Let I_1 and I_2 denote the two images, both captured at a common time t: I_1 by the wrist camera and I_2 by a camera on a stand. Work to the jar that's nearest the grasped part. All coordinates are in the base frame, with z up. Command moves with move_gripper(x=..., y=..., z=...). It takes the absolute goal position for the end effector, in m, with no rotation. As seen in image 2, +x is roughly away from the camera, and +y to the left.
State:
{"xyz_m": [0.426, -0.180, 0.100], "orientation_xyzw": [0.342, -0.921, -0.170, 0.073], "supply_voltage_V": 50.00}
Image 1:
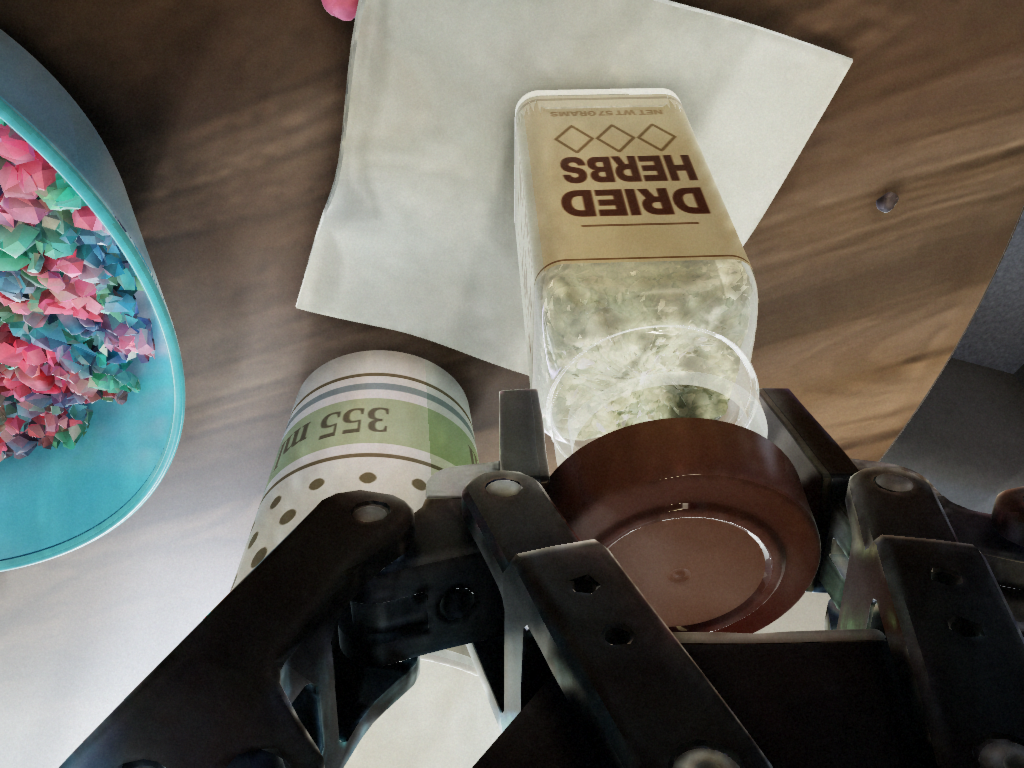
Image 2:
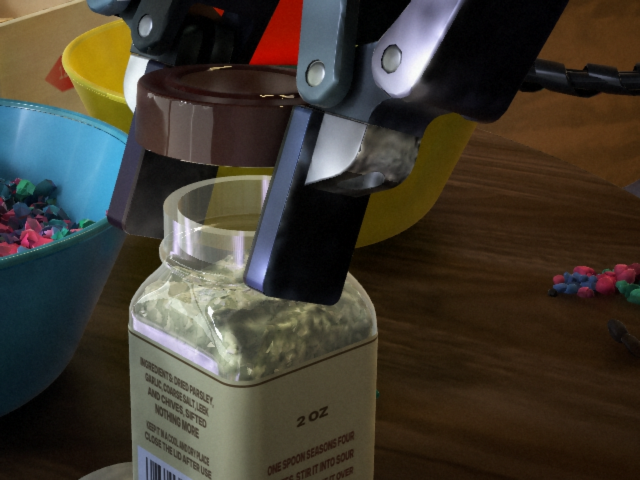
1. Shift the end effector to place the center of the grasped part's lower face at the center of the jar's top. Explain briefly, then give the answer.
Now at [0.426, -0.180, 0.100]
Move by [0.000, -0.002, -0.014]
x: 0.426 + 0.000 = 0.426
y: -0.180 - 0.002 = -0.182
z: 0.100 - 0.014 = 0.086
Final answer: move_gripper(x=0.426, y=-0.182, z=0.086)
